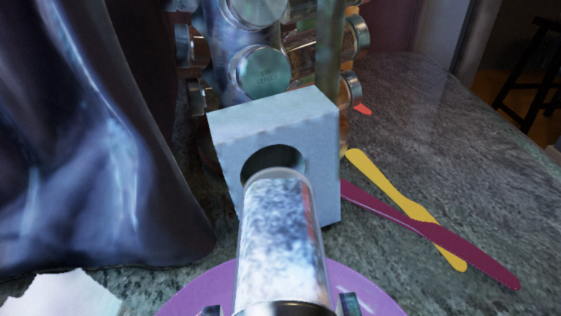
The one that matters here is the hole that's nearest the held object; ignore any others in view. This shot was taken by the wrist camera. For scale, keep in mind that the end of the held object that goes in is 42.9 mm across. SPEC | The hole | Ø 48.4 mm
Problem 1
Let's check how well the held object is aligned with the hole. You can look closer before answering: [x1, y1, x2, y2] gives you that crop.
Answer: [150, 36, 430, 316]
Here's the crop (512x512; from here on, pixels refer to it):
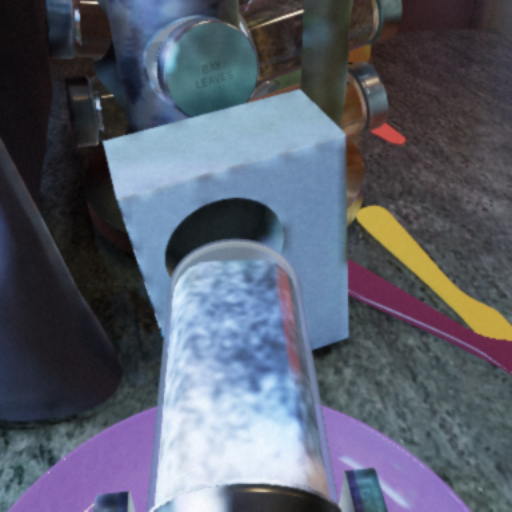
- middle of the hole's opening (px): [225, 250]
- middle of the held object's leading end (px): [234, 285]
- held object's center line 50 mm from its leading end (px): [239, 418]
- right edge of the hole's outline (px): [281, 225]
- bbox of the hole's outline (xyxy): [164, 198, 283, 297]
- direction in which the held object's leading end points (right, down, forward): [-0.03, -0.60, 0.80]
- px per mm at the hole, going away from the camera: 1.9
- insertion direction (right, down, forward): [-0.30, -0.56, 0.77]
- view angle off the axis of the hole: 41.3 degrees
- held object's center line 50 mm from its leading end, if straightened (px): [289, 409]
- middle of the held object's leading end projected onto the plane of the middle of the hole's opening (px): [209, 229]
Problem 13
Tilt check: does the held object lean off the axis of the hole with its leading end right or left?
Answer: right
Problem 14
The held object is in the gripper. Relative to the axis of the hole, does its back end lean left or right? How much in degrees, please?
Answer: left, 14.8 degrees
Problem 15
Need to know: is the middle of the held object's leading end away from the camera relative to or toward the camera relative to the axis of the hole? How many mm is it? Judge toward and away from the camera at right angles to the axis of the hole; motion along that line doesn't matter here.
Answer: toward, 12.8 mm
